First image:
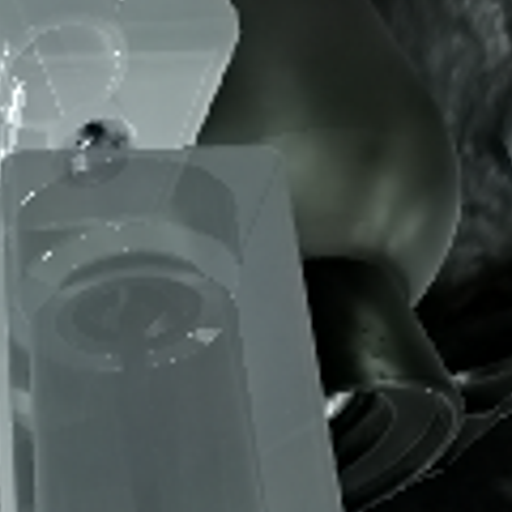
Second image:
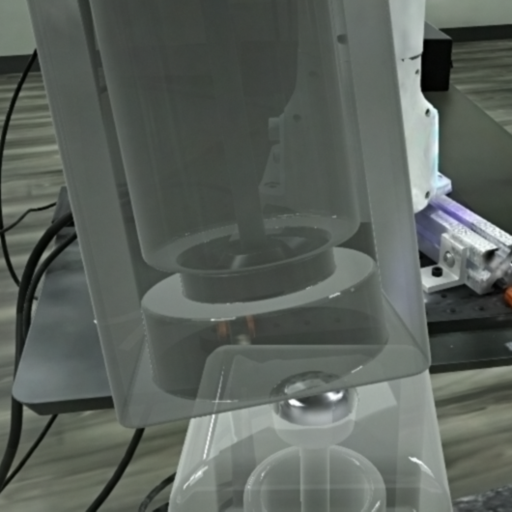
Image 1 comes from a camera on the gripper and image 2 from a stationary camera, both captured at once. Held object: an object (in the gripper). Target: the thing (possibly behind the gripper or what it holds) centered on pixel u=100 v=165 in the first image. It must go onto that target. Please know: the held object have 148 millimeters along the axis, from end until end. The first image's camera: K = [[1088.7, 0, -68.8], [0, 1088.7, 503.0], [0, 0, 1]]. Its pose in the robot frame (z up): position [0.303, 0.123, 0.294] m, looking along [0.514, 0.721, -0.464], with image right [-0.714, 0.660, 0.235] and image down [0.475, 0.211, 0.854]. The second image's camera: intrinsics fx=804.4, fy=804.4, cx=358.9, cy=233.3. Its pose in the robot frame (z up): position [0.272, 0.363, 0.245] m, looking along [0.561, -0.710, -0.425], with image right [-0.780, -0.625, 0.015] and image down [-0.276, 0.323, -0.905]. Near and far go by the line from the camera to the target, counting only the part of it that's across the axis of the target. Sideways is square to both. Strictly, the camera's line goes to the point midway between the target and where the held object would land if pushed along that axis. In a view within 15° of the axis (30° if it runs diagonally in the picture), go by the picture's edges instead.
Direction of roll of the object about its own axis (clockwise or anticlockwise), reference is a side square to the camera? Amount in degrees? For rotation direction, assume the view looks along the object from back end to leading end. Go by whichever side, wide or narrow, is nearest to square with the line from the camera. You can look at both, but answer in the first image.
12° clockwise
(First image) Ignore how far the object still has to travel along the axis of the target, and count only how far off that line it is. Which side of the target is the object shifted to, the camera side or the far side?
The far side, 7.6 mm.
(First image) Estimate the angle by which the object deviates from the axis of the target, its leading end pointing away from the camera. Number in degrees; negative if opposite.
-1
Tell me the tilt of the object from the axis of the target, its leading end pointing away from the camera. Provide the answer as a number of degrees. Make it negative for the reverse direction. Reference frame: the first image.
-1
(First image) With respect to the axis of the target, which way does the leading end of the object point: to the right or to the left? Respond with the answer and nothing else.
Right
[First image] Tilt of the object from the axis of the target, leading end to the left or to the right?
Right
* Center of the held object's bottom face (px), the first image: [121, 232]
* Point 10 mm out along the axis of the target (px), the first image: [117, 205]
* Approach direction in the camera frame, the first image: [-0.23, -0.85, 0.46]
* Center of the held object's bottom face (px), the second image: [271, 348]
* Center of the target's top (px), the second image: [313, 384]
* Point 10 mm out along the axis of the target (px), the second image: [313, 337]
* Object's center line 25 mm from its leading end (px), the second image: [248, 208]
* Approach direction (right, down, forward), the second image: [-0.01, 0.91, 0.42]
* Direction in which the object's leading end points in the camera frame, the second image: [0.13, 0.96, 0.23]
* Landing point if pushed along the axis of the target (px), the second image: [273, 394]
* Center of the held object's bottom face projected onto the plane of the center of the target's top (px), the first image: [105, 193]
